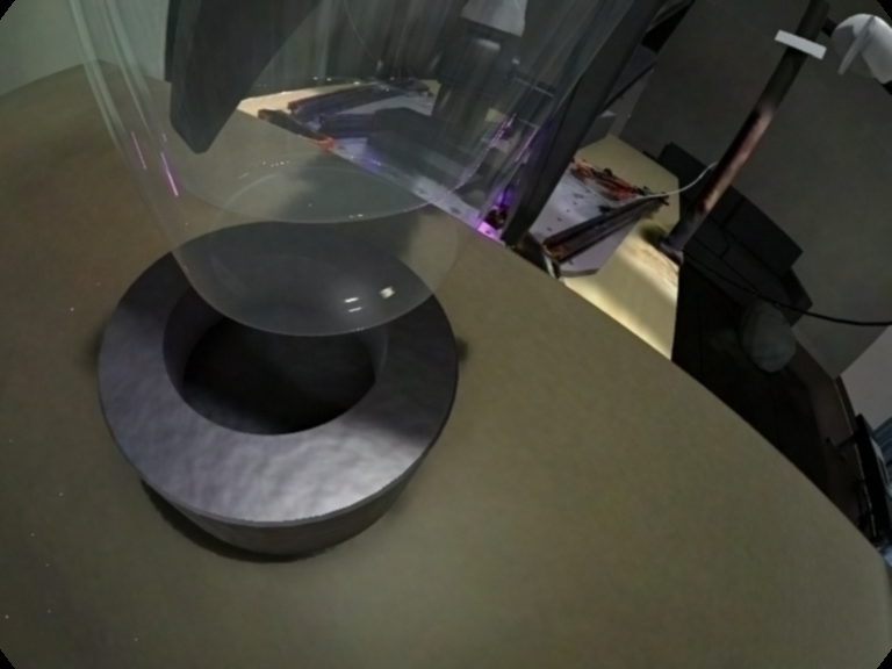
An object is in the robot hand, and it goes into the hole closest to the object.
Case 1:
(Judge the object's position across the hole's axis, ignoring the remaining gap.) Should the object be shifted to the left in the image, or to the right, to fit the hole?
It should be shifted to the left.
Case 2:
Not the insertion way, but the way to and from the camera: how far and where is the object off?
4.4 mm too close to the camera
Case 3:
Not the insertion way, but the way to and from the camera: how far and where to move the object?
4.4 mm farther from the camera
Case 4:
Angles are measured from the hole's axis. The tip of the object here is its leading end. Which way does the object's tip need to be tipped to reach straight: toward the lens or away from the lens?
Toward the lens, by 5°.
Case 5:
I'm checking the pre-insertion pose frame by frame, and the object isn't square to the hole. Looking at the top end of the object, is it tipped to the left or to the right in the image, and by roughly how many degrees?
To the left, about 5°
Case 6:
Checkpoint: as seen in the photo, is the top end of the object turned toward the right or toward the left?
left
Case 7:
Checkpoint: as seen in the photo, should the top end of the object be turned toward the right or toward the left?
right
